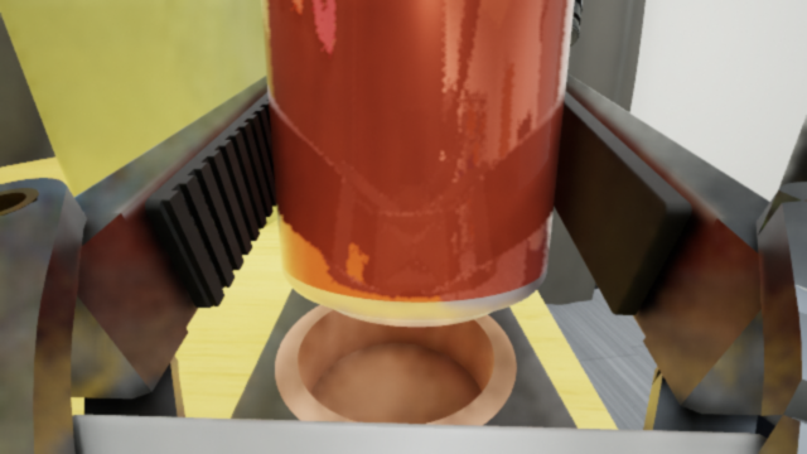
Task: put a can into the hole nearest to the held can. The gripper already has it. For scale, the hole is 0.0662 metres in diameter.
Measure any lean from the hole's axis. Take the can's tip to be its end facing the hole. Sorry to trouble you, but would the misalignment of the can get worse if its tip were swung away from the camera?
No

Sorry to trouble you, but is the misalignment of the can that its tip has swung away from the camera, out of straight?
No

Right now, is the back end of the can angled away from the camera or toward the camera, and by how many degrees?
Away from the camera, 7 degrees

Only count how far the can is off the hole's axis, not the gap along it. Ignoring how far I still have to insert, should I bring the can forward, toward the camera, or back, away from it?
I should bring it back.

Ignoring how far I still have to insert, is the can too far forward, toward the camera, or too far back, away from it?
It's too far forward.

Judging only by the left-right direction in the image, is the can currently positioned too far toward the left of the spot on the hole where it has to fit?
No

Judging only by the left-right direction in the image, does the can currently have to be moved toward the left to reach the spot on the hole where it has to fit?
Yes
